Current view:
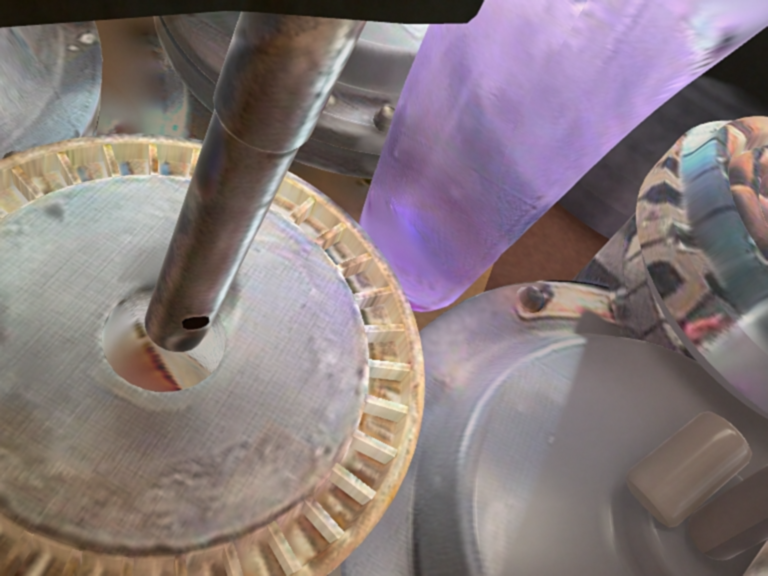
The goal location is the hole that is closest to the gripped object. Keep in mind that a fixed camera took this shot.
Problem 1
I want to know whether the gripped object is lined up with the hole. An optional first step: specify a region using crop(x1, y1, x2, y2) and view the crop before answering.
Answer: crop(90, 150, 360, 420)
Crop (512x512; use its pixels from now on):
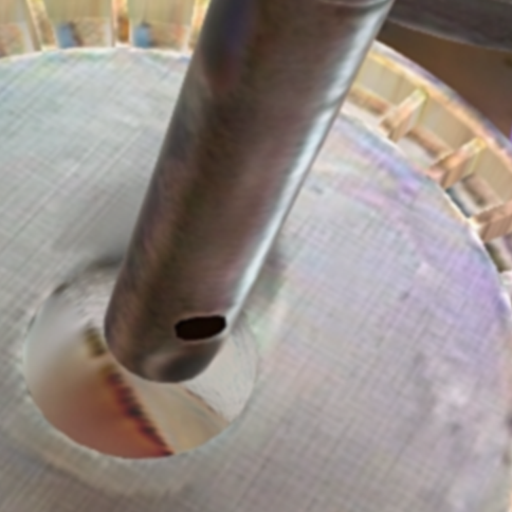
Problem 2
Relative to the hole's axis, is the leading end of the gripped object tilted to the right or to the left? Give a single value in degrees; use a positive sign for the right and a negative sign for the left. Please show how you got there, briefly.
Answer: Leading end at [164, 331]
50 mm back along its center line: [270, 73]
If it were straight, that would be at [201, 57]
The difference has a component of 71.0 px to the right
At about 11.49 px/mm, that's 71.0 / 11.49 = 6.2 mm
Its back end leans asin(6.2 / 50) = 7° that way, so its leading end points to the left
=> -7
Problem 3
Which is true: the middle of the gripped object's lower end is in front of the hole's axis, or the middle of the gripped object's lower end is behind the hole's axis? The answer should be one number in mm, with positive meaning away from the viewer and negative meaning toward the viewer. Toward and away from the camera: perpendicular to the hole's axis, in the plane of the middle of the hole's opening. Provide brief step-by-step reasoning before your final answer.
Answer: Leading end at [164, 331], hole at [143, 355]
Gap along the axis ≈ 5.6 mm
Pushed straight in, it lands at [161, 354]
Its miss has a component of 2.4 px away from the viewer
Scale that way ≈ 7.28 px/mm
Offset = 2.4 / 7.28 = 0.3 mm
=> 0.3
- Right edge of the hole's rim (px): [258, 366]
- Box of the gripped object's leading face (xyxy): [102, 280, 223, 384]
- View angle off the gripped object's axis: 30 degrees
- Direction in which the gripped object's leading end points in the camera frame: [-0.41, 0.51, 0.76]
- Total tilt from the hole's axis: 7 degrees
